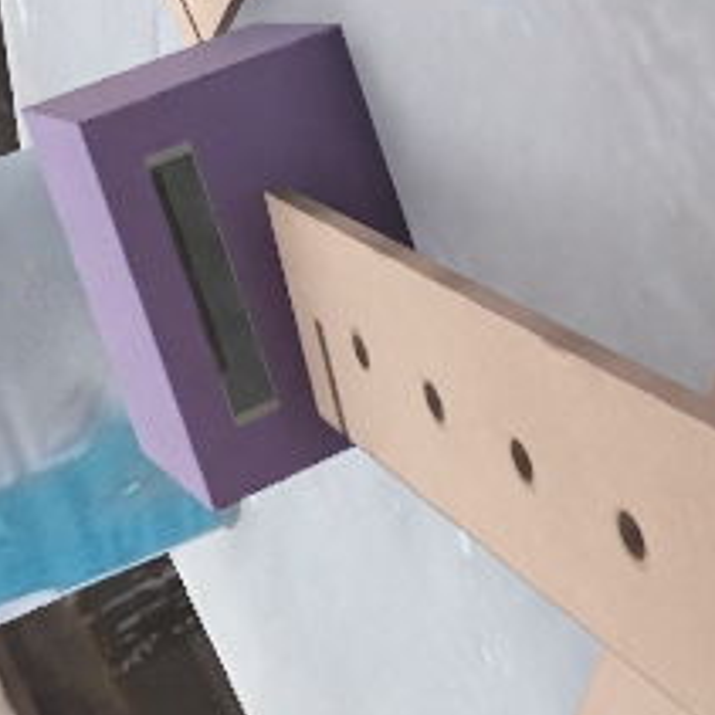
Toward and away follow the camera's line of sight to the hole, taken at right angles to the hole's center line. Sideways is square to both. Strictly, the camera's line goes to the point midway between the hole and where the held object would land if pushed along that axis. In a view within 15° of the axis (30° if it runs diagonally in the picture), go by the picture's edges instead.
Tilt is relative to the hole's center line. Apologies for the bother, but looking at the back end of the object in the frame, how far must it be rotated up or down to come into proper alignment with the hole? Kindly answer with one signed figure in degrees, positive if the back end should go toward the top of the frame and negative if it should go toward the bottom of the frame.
+4°
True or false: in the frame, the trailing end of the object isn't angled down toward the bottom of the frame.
False
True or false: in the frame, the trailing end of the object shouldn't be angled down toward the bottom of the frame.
True
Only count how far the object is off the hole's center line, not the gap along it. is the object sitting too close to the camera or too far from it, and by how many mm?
too far from the camera, 12.7 mm
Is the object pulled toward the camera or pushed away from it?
pushed
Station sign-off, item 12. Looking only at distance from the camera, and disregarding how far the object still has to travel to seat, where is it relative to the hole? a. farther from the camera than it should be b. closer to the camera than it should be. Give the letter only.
a
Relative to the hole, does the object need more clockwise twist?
No.
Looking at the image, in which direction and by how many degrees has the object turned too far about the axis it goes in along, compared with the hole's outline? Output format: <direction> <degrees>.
clockwise 4
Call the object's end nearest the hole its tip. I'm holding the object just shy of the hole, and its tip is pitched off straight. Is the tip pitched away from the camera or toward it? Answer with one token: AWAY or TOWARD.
TOWARD
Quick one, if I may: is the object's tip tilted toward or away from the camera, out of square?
Toward
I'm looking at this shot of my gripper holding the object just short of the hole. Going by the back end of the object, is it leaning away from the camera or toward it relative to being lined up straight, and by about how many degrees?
Away from the camera, 2°
